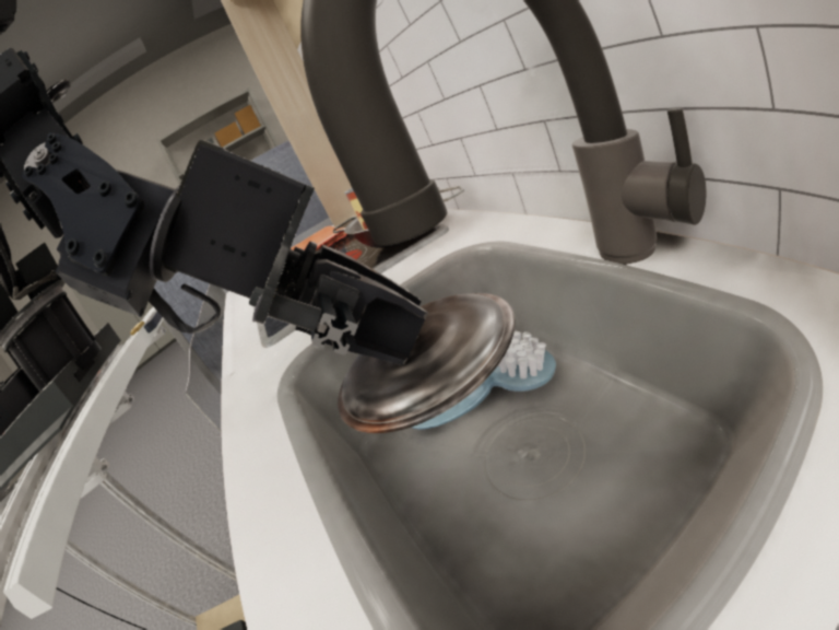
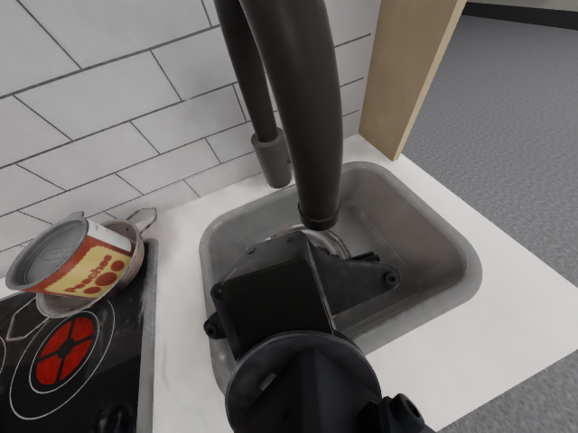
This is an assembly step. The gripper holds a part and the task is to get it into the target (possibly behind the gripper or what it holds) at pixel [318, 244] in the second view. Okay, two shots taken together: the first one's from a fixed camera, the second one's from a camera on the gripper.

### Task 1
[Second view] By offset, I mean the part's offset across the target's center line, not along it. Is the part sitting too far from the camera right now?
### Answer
No
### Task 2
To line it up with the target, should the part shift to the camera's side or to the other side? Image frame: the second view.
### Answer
the other side
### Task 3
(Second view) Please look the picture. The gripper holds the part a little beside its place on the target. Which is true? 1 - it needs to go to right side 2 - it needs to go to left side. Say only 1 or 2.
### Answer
1
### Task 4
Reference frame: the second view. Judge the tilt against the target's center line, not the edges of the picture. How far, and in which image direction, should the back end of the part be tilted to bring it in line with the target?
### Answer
6° to the right
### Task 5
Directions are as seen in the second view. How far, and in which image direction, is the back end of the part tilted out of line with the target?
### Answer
6° to the left
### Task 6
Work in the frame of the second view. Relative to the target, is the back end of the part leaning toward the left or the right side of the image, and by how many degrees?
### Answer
Toward the left side, 6 degrees
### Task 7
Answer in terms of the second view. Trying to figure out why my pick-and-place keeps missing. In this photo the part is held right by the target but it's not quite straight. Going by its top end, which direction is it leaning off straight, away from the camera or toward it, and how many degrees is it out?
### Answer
Toward the camera, 5°
